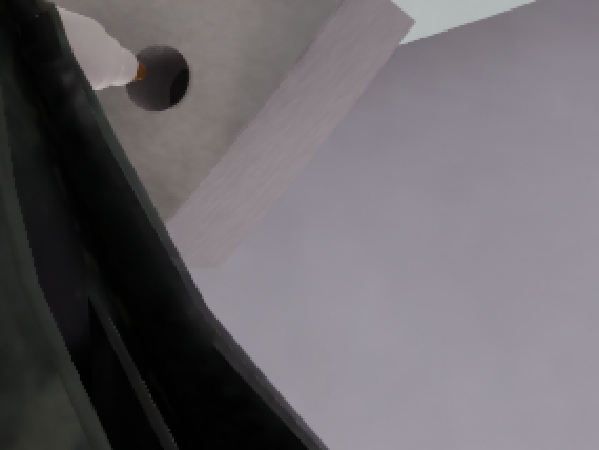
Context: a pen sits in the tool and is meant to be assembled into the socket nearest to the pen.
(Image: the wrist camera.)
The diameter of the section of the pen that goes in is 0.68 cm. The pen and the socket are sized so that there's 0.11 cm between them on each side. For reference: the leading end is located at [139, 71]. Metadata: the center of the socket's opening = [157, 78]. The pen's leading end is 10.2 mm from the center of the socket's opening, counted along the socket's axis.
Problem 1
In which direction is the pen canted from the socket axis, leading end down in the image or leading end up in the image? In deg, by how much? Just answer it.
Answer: up, 3°
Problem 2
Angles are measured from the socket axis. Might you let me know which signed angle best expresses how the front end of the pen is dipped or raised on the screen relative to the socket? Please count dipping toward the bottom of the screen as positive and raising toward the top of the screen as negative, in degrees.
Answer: -3°
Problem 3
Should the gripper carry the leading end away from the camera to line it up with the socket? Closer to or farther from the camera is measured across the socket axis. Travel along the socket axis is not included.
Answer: yes
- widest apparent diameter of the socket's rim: 69 px
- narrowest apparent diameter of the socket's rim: 62 px
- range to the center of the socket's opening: 16.2 cm
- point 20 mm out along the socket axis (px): [87, 52]
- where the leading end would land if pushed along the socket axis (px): [172, 83]
